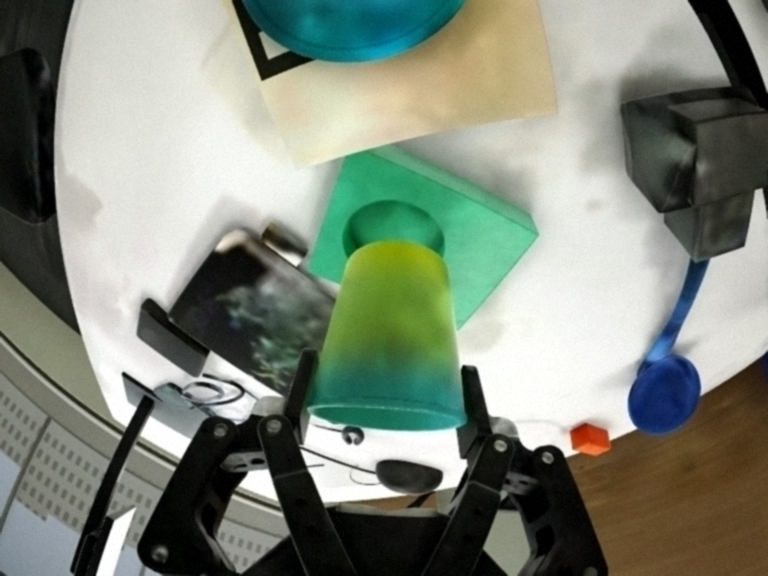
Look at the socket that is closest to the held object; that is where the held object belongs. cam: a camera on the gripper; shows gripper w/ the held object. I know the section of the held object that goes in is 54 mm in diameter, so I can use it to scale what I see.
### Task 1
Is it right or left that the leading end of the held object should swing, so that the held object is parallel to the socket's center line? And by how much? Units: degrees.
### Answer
right, 6 deg
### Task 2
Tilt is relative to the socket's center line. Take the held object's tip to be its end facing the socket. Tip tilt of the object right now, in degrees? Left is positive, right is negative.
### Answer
+6°
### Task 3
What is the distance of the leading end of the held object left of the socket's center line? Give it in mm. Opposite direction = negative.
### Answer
-5
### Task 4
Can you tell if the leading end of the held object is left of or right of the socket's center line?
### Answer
right
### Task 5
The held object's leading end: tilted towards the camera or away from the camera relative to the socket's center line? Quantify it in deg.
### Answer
towards, 16 deg
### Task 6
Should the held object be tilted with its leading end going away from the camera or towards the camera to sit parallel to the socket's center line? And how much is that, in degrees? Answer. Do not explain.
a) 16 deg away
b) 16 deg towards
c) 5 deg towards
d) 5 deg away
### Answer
a
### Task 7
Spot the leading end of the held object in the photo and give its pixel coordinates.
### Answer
(397, 270)
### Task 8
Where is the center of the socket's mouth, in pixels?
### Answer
(392, 246)
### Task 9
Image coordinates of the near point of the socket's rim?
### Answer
(401, 200)
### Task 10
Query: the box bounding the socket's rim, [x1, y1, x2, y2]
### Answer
[342, 199, 445, 285]
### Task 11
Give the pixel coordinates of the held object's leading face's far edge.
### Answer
(390, 294)
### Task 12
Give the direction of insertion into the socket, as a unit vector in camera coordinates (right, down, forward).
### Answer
[0.15, -0.67, 0.73]
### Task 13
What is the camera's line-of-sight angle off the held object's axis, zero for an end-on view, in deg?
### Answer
56 deg
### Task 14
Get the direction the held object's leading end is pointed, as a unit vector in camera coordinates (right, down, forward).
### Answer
[0.08, -0.85, 0.51]
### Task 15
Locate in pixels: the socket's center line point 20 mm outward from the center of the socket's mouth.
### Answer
(388, 268)
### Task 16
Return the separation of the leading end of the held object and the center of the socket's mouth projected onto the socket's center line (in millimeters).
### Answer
20 mm
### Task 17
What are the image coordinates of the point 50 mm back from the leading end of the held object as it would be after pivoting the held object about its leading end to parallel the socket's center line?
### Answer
(382, 348)
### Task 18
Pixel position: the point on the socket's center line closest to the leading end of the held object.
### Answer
(387, 269)
